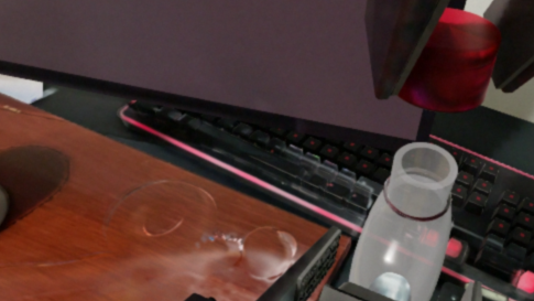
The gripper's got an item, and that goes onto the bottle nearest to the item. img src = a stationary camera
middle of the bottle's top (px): [425, 164]
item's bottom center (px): [438, 85]
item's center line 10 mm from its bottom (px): [444, 54]
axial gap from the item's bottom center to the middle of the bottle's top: 34.8 mm
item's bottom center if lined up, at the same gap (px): [448, 86]
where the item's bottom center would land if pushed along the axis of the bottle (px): [417, 163]
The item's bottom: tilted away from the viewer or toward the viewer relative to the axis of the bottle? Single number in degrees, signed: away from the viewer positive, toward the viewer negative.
-4
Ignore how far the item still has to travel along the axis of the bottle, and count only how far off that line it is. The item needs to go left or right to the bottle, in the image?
Right
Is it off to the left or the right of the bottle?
left
